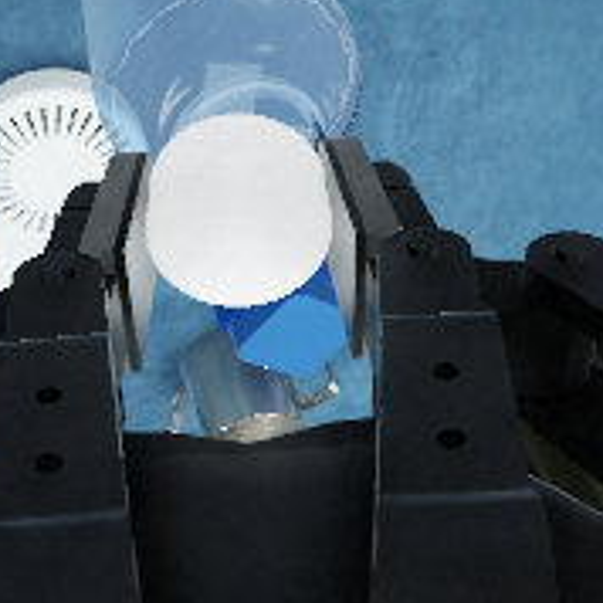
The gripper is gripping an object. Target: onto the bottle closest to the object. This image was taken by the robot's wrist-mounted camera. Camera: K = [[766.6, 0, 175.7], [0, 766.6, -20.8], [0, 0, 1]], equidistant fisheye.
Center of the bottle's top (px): (250,152)
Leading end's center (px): (237,192)
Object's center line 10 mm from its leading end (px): (238,222)
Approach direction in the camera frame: [-0.15, -0.36, 0.92]
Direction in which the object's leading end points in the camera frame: [0.05, -0.27, 0.96]
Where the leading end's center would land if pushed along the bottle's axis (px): (223,153)
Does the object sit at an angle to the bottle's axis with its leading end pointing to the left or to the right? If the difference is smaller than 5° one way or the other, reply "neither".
Right
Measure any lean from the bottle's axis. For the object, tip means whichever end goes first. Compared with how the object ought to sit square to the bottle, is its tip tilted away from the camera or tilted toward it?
Away from the camera
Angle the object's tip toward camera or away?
toward
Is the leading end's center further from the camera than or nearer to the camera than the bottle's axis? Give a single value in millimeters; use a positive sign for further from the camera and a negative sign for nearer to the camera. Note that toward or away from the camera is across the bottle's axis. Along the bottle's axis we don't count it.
-2.1
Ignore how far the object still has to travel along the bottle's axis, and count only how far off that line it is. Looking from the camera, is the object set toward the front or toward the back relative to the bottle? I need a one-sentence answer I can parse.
It is set toward the front.
